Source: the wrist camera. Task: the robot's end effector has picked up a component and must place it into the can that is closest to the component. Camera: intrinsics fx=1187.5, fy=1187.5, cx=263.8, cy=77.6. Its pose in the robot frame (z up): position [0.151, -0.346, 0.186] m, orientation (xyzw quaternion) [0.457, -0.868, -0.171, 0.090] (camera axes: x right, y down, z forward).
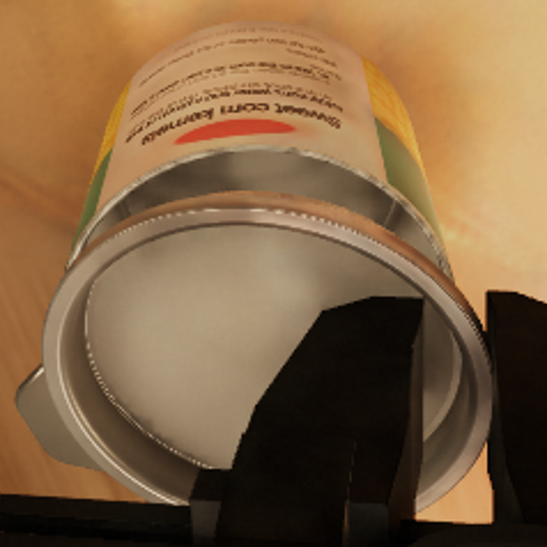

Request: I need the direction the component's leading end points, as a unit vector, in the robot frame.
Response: [0.04, -0.20, -0.98]
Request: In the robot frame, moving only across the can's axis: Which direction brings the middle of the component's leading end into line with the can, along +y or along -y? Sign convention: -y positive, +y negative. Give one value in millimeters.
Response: -3.4
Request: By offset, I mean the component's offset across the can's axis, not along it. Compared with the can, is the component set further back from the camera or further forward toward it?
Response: Further forward
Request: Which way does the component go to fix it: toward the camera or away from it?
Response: Away from the camera, 3.1 mm.
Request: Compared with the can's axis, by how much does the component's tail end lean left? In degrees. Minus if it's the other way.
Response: 8
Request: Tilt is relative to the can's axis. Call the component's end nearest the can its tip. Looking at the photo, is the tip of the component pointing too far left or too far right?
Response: It's pointing too far right.
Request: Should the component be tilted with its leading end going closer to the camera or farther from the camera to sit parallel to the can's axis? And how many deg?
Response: farther, 9 deg
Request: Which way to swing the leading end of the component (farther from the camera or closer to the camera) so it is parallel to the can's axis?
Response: farther
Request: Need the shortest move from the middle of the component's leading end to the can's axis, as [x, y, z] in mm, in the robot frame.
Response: [-1.5, 3.4, 0.0]
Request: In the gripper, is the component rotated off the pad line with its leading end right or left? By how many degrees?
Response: 0 deg
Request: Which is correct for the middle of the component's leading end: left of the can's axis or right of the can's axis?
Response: right
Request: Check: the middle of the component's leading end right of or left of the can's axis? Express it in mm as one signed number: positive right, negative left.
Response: 1.9
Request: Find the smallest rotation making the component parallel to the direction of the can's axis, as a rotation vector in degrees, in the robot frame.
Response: [12, 2, 0]
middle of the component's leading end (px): (271, 344)
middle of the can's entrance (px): (258, 323)
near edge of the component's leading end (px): (267, 187)
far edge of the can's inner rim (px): (259, 477)
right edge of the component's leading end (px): (466, 363)
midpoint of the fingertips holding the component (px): (457, 368)
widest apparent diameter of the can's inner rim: 383 px
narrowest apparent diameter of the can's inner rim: 323 px
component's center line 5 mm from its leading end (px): (266, 369)
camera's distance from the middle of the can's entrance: 18.2 cm
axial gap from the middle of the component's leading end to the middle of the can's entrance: 9.7 mm
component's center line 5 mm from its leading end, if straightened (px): (272, 365)
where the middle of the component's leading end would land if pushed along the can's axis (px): (271, 306)
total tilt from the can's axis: 12 deg
